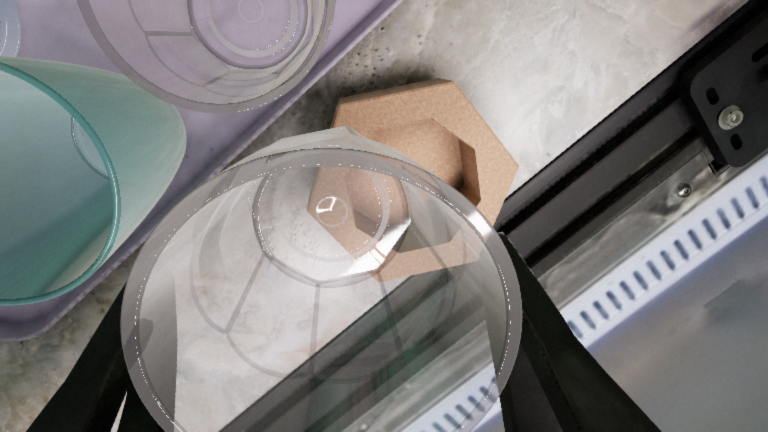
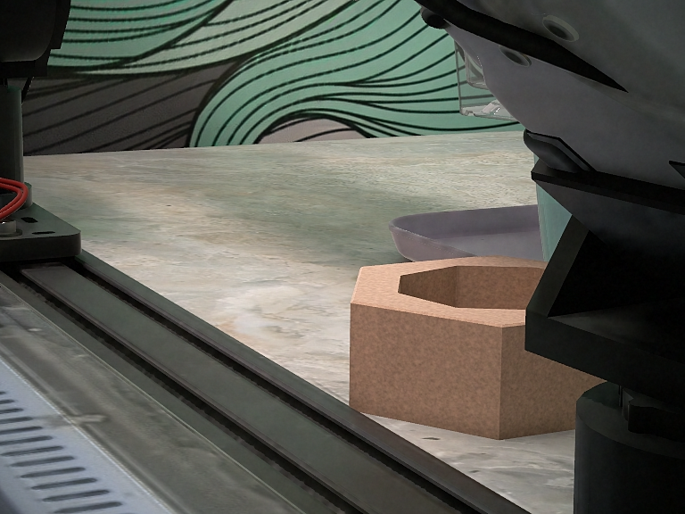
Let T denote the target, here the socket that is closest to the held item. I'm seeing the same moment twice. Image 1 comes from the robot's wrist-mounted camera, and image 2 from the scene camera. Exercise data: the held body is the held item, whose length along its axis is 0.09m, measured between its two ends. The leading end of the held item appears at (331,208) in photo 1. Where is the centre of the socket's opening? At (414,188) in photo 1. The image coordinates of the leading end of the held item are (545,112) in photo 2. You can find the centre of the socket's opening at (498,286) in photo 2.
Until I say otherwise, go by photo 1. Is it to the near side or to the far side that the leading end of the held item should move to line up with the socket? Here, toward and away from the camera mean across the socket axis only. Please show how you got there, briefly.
Photo 1: leading end at (331,208), socket at (414,188)
Photo 2: leading end at (545,112), socket at (498,286)
Let g be the gap along the axis, d the offset away from photo 1's camera, and s the offset to the right in photo 1
s ≈ -37.8 mm
In photo 1 it looks -10.5 mm out along the axis: 0.31 g + 0.92 d + 0.24 s = -10.5
In photo 2 it looks 62.8 mm out along the axis: 0.98 g - 0.03 d - 0.21 s = 62.8
Solving: g = 55.4 mm, d = -20.2 mm
So: Far side
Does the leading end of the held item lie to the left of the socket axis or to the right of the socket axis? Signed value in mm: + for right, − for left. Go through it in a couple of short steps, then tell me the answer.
Leading end at (331,208), socket at (414,188)
Gap along the axis ≈ 55.5 mm
Pushed straight in, it lands at (332,174)
Its miss has a component of 73.7 px left
Scale that way ≈ 1.95 px/mm
Offset = 73.7 / 1.95 = 37.8 mm
So: -37.8
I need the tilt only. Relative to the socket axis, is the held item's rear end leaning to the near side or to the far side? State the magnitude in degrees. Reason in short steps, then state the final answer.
If it were straight, the held item would be seen about 18° from end-on
It's seen about 18° from end-on
Its rear end leans 18 - 18 = 0°
So: 0°
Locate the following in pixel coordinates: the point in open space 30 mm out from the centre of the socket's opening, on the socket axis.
(425,205)
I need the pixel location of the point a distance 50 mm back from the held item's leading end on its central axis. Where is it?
(332,262)
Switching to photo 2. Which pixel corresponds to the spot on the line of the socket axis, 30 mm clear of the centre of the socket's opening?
(501,200)
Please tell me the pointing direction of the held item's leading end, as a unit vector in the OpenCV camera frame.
[0.00, 0.98, 0.20]
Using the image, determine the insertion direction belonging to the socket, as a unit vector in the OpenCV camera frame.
[-0.01, 0.98, 0.20]
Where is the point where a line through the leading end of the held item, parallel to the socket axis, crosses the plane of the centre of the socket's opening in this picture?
(540,264)
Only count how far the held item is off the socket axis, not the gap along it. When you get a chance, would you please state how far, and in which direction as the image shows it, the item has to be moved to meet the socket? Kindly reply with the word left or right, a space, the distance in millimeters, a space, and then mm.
left 14.5 mm
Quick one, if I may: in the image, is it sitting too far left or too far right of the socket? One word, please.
right
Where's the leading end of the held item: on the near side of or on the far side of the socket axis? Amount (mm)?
Far side, 40.5 mm
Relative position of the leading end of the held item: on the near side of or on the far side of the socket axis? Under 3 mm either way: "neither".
Far side
